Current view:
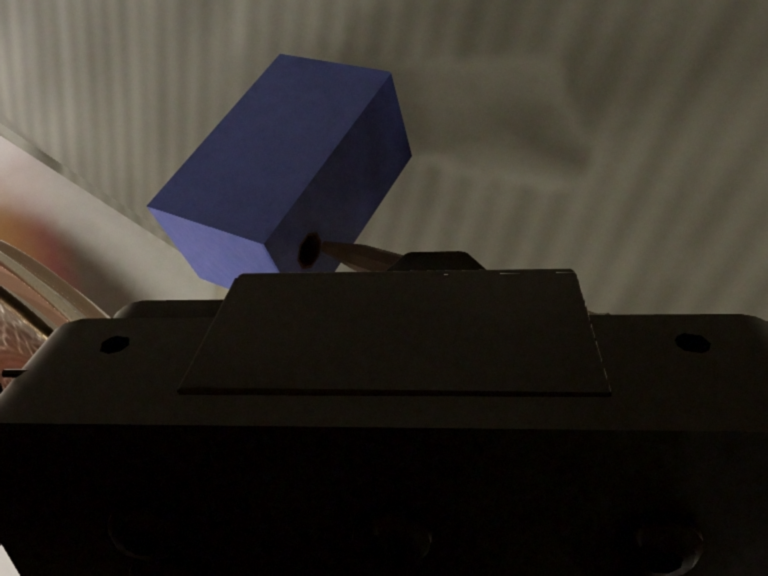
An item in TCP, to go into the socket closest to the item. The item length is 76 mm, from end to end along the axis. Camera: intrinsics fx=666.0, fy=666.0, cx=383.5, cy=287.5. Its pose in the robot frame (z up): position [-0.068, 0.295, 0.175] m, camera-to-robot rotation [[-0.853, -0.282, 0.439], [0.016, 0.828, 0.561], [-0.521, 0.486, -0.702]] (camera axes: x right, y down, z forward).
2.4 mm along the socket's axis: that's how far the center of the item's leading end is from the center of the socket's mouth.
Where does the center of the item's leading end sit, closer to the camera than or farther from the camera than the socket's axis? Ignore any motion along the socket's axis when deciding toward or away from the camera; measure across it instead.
Farther

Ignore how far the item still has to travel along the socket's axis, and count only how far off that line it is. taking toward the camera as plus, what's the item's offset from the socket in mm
-2.1 mm

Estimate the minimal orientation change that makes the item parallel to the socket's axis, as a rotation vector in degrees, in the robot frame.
[0, -5, -4]

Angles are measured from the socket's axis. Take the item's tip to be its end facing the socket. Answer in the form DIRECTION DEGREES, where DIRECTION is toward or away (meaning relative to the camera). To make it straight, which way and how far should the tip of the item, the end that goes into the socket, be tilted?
toward 6

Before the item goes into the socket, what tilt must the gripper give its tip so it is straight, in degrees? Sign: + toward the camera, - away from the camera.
+6°

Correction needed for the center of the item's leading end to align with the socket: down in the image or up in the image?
Down

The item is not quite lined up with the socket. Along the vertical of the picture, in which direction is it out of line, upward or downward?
Upward

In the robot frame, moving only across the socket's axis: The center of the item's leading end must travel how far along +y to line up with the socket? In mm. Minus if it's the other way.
+0.6

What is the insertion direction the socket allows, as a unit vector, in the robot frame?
[1.00, 0.00, 0.00]

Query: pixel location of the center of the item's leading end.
(323, 246)

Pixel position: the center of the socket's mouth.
(309, 250)

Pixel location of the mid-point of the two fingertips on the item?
(435, 281)

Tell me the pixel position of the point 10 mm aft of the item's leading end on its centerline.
(353, 255)

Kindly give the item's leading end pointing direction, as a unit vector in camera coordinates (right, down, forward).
[-0.80, -0.27, 0.54]

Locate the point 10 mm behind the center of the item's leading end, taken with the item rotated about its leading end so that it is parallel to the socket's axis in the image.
(355, 256)

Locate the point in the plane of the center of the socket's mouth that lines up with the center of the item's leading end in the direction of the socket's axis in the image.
(316, 243)
